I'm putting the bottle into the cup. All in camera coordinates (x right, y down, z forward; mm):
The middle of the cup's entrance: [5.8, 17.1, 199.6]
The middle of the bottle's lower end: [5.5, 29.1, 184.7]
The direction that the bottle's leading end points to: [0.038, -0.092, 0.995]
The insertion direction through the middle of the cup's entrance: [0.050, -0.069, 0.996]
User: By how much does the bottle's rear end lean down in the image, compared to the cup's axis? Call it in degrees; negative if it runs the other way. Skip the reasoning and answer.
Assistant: 1
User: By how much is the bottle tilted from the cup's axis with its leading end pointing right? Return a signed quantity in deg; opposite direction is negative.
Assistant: -1
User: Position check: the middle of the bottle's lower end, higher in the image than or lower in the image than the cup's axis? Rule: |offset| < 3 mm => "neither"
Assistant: Lower
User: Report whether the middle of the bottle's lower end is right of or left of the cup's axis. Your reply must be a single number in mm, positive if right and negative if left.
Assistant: 0
